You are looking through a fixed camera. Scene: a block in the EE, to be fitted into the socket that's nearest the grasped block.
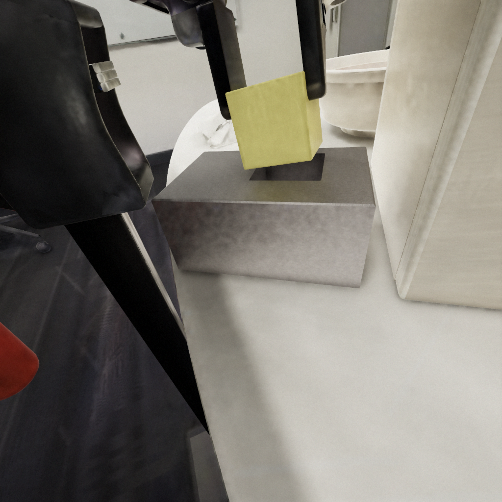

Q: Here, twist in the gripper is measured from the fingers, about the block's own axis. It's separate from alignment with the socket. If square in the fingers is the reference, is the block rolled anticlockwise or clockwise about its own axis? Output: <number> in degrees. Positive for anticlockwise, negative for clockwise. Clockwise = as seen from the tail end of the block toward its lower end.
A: -5
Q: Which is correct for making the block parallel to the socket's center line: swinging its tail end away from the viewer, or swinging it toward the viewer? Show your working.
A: Lower end at [284, 155]
20 mm back along its center line: [277, 107]
If it were straight, that would be at [283, 107]
The difference has a component of 1.3 px away from the viewer
At about 0.53 px/mm, that's 1.3 / 0.53 = 2.5 mm
Its tail end leans asin(2.5 / 20) = 7° that way, so its lower end points toward the viewer
Answer: Toward
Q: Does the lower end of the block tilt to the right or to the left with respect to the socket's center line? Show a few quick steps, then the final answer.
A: Lower end at [284, 155]
20 mm back along its center line: [277, 107]
If it were straight, that would be at [283, 107]
The difference has a component of 6.0 px to the left
At about 2.43 px/mm, that's 6.0 / 2.43 = 2.5 mm
Its tail end leans asin(2.5 / 20) = 7° that way, so its lower end points to the right
Answer: Right
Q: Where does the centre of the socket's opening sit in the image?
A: [289, 166]
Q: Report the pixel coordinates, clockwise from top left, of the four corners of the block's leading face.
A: [243, 170], [264, 151], [322, 142], [312, 160]
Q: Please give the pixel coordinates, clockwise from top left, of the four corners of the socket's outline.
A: [264, 154], [325, 153], [321, 180], [248, 180]
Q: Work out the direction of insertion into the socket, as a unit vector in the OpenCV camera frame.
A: [0.12, 0.77, 0.63]
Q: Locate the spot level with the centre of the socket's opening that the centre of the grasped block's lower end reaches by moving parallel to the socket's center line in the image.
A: [285, 167]
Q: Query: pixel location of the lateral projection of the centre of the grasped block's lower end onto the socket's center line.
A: [288, 154]
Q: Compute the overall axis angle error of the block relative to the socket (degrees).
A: 10
